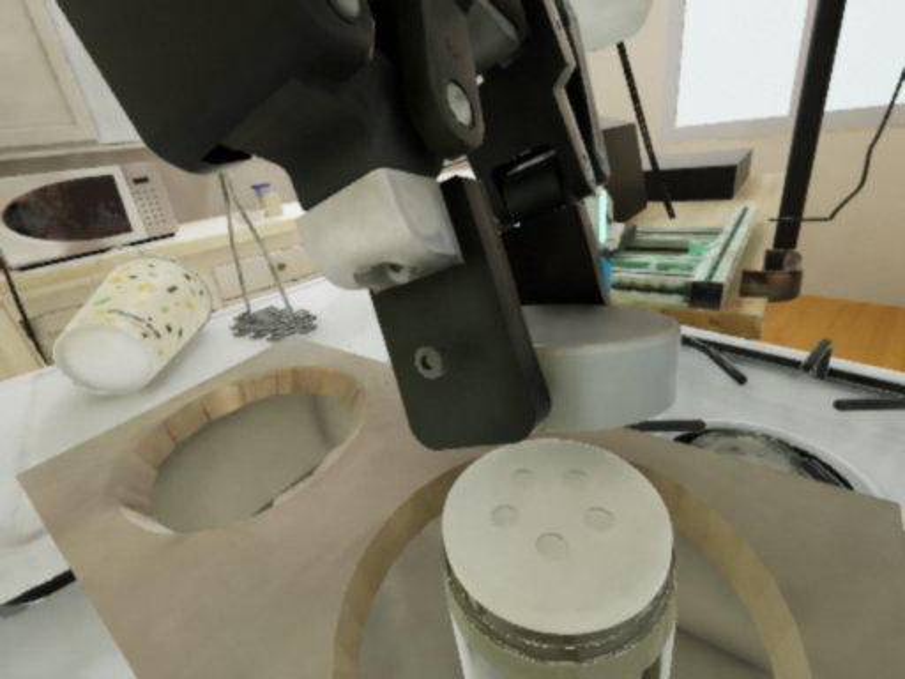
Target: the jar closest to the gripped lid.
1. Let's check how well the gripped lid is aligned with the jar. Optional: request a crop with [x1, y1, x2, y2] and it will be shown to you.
[290, 129, 840, 679]
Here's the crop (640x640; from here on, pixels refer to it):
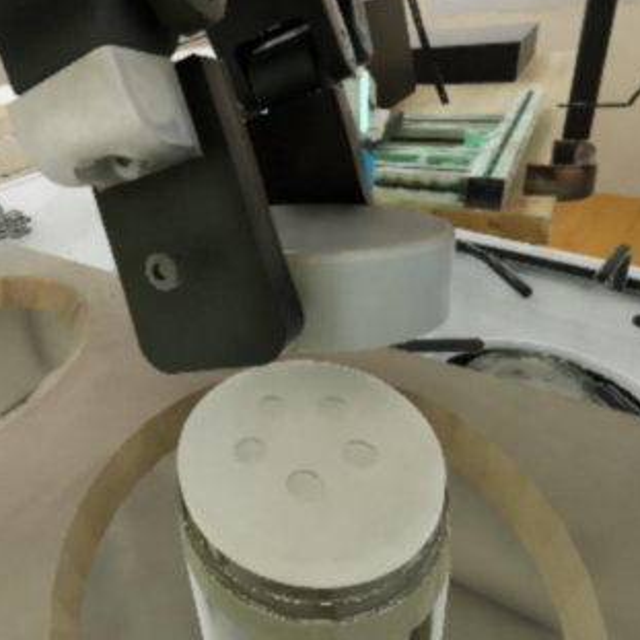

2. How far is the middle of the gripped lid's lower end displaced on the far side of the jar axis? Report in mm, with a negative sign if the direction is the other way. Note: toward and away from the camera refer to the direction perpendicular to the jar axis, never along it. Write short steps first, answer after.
Lower end at (304, 298), jar at (302, 438)
Gap along the axis ≈ 14.5 mm
Pushed straight on, it lands at (308, 366)
Its miss has a component of 72.5 px farther from the camera
Scale that way ≈ 4.24 px/mm
Offset = 72.5 / 4.24 = 17.1 mm
Answer: 17.1

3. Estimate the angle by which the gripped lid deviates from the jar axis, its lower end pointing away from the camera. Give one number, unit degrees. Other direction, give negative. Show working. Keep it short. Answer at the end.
If it were straight, the gripped lid would be seen about 58° from end-on
It's seen about 72° from end-on
Its top leans 72 - 58 = 14° farther from the camera, so its lower end points closer to the camera
Answer: -14

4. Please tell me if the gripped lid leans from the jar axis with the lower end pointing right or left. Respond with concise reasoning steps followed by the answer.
Lower end at (304, 298)
10 mm back along its center line: (304, 240)
If it were straight, that would be at (301, 245)
The difference has a component of 2.9 px right
At about 6.24 px/mm, that's 2.9 / 6.24 = 0.5 mm
Its top leans asin(0.5 / 10) = 3° that way, so its lower end points left
Answer: left

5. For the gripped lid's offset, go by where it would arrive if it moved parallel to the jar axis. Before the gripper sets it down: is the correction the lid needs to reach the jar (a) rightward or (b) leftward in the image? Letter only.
b

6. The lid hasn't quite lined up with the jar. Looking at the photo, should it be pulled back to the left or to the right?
It should be pulled back to the left.
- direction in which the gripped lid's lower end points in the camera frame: [0.05, 0.98, 0.21]
